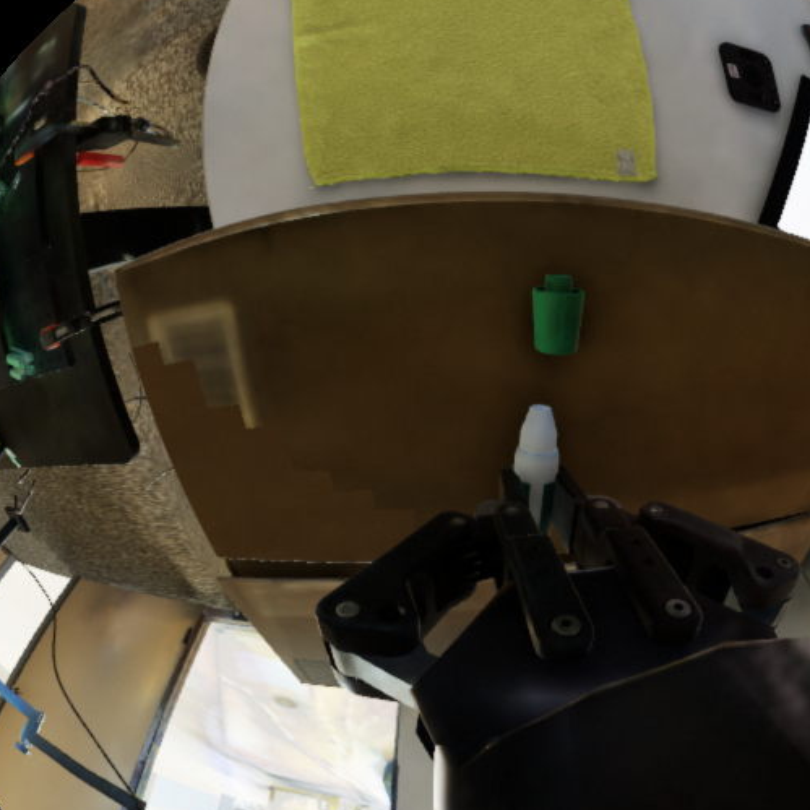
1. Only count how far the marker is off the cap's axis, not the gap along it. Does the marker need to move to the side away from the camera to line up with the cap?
Yes
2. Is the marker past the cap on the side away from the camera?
No
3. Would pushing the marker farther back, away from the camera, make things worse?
No
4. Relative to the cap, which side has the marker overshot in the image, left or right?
Left
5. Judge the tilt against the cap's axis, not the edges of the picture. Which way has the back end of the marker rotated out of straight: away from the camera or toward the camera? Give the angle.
Toward the camera, 9.3°
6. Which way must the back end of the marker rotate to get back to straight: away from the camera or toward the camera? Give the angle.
Away from the camera, 9.3°
